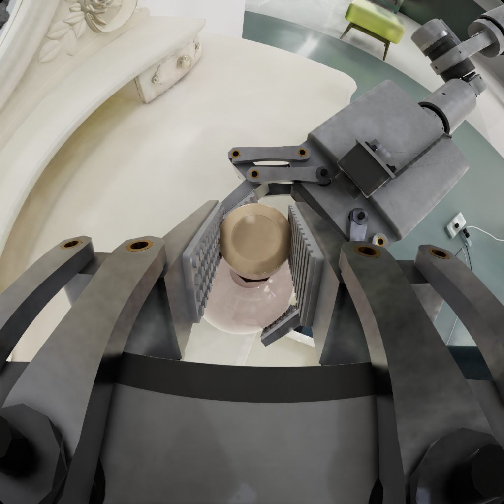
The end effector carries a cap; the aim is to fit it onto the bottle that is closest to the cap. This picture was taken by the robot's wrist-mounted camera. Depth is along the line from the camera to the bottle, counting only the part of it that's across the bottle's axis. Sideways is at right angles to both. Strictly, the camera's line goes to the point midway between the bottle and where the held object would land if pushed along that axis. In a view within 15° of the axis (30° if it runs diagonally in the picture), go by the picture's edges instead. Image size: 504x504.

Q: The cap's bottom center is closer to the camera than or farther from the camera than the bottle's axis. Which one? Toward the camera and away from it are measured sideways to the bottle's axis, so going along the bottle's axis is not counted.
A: Farther
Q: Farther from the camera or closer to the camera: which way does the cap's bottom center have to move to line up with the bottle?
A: Closer
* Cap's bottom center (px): [255, 246]
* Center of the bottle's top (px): [254, 257]
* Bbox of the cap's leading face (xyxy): [222, 216, 289, 279]
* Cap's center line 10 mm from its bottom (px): [255, 240]
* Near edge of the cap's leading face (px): [242, 277]
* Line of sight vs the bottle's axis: 15°
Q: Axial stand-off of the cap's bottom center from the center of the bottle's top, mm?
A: Unclear from nearly end-on: about 0 to 11 mm. A look from the side would settle it.
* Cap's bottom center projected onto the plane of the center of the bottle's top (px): [254, 249]
